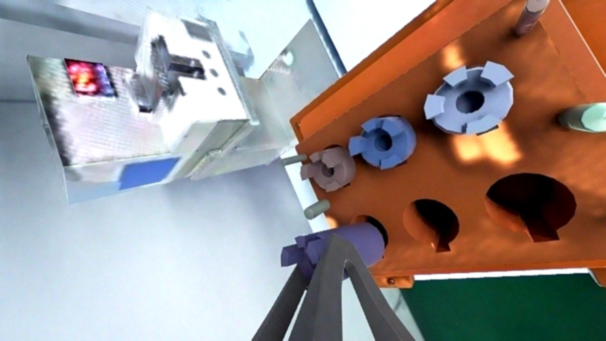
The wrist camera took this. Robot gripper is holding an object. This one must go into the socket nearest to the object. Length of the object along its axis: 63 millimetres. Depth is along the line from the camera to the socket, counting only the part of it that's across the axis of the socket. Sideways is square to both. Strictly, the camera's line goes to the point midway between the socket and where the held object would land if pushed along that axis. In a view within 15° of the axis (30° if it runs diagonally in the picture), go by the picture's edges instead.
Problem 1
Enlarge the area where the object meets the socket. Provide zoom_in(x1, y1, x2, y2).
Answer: zoom_in(240, 161, 420, 341)
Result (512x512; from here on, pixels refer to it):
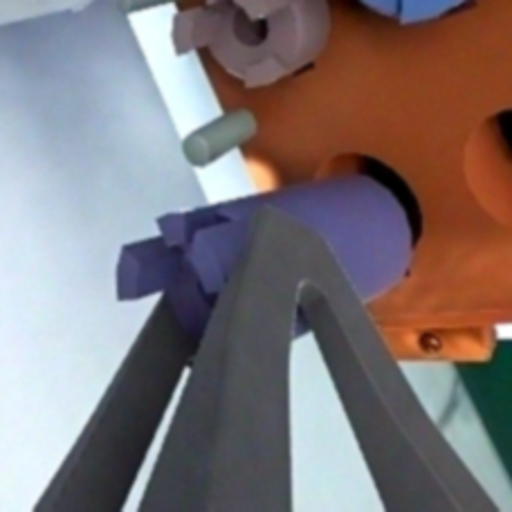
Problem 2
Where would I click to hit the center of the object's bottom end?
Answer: (356, 230)
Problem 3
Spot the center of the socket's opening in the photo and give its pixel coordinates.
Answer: (367, 215)
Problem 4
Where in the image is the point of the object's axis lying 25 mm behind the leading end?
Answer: (296, 252)
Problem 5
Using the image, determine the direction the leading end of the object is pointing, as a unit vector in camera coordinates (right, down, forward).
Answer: [0.72, 0.04, 0.69]
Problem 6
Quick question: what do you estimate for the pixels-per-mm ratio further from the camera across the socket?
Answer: 3.2
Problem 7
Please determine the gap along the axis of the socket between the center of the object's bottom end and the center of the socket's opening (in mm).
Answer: 7.0
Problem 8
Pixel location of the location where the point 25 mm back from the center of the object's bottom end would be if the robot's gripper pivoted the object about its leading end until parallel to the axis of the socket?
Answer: (310, 284)
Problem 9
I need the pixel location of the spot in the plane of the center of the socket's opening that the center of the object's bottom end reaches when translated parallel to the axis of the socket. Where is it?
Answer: (367, 217)
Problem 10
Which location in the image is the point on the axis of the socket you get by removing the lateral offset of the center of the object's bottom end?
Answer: (356, 228)
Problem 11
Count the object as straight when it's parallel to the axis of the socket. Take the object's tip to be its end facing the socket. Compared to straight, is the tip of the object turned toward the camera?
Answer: No
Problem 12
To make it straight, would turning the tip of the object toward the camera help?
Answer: Yes
